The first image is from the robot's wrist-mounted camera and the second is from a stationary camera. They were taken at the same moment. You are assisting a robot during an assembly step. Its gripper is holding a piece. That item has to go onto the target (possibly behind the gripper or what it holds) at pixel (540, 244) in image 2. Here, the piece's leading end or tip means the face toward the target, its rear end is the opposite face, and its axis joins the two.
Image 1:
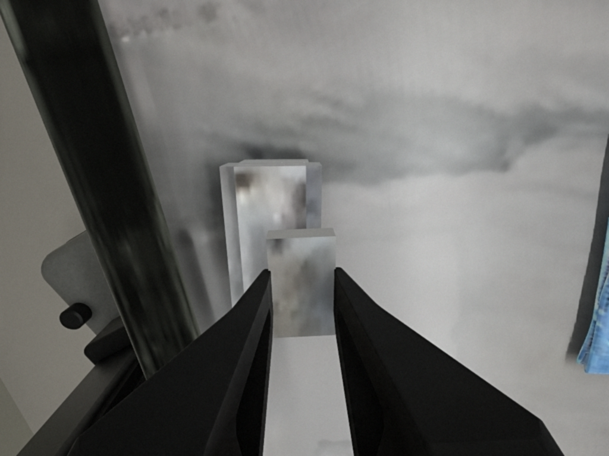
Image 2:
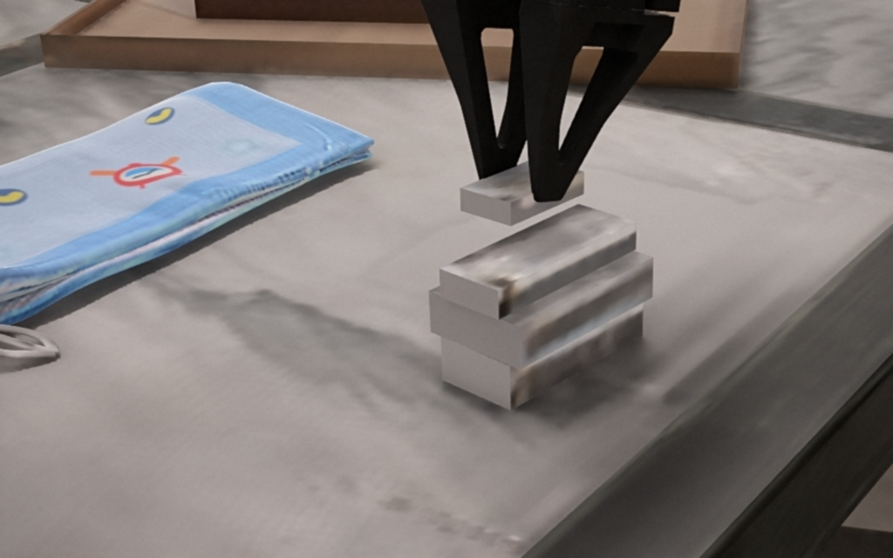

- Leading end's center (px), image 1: [302, 278]
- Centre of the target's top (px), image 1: [273, 257]
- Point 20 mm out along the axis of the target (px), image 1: [269, 278]
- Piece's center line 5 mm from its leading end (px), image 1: [302, 284]
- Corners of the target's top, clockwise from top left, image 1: [233, 166], [306, 165], [307, 332], [246, 333]
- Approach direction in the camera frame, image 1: [-0.02, -0.31, 0.95]
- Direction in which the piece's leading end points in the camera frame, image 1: [-0.03, -0.33, 0.94]
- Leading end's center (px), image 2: [522, 202]
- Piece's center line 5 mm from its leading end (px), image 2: [522, 189]
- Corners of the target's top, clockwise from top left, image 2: [438, 268], [578, 203], [637, 221], [498, 291]
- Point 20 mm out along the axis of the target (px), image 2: [540, 195]
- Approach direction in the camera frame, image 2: [0.04, 0.90, 0.43]
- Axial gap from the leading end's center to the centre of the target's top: 12.5 mm
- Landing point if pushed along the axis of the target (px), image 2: [523, 232]
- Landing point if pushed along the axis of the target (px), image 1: [301, 265]
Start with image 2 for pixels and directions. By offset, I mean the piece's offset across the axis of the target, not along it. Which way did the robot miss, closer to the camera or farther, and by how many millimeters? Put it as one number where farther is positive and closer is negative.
+11.4 mm
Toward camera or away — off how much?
11.4 mm away from the camera.
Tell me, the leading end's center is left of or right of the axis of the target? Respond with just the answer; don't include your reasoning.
Left
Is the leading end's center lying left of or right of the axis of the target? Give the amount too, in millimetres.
6.5 mm left
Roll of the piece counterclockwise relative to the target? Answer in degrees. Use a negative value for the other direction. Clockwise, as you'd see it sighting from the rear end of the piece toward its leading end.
1
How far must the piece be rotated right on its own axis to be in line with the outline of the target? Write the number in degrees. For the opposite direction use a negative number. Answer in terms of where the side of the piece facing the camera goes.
-1
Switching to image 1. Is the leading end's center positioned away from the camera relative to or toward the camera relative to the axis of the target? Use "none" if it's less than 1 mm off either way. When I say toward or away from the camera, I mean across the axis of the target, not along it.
Away
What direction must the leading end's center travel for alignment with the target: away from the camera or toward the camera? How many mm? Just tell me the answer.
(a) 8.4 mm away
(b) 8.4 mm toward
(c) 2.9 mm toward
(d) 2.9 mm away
c
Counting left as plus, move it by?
12.7 mm
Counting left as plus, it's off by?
-12.7 mm
